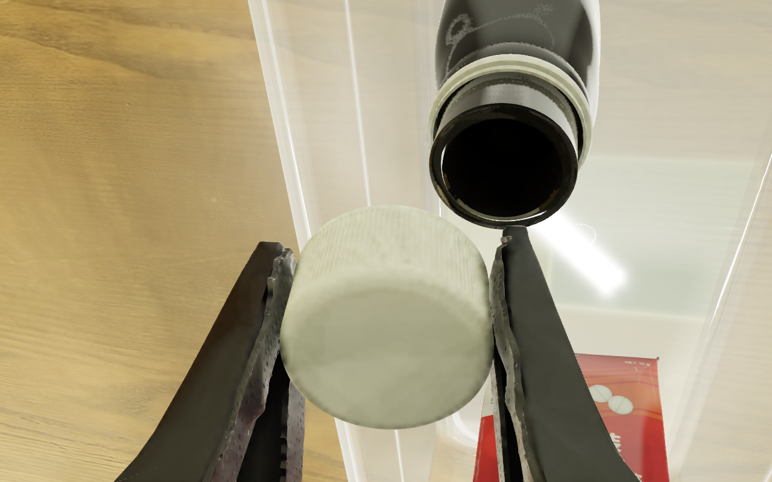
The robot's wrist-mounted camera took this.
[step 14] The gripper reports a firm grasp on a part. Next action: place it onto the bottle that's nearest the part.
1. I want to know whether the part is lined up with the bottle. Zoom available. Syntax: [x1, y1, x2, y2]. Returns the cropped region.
[240, 20, 690, 470]
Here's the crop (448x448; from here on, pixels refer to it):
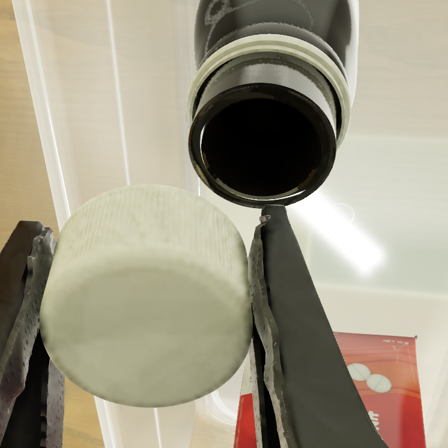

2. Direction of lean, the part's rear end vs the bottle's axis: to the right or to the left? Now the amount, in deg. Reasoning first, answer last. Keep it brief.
Leading end at (150, 267)
10 mm back along its center line: (147, 309)
If it were straight, that would be at (134, 314)
The difference has a component of 11.2 px to the right
At about 7.09 px/mm, that's 11.2 / 7.09 = 1.6 mm
Its rear end leans asin(1.6 / 10) = 9° that way, so its leading end points to the left
Final answer: 9° right

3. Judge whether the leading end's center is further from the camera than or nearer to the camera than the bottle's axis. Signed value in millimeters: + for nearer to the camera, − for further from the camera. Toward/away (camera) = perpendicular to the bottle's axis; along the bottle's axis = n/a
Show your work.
Leading end at (150, 267), bottle at (259, 151)
Gap along the axis ≈ 21.1 mm
Pushed straight on, it lands at (176, 188)
Its miss has a component of 55.5 px further from the camera
Scale that way ≈ 4.81 px/mm
Offset = 55.5 / 4.81 = 11.5 mm
Final answer: -11.5

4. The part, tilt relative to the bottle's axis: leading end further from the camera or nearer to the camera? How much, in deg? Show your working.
If it were straight, the part would be seen about 44° from end-on
It's seen about 37° from end-on
Its rear end leans 44 - 37 = 7° nearer to the camera, so its leading end points further from the camera
Final answer: 7° further

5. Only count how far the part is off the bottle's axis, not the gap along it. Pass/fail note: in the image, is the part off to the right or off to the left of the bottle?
Off to the left

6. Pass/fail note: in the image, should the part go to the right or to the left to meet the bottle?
To the right

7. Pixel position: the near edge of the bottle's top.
(279, 86)

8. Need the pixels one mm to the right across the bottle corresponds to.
6.1

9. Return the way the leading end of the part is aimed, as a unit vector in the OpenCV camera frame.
[0.05, -0.54, 0.84]

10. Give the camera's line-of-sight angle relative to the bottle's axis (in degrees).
32

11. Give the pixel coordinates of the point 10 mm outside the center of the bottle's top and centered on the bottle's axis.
(253, 186)
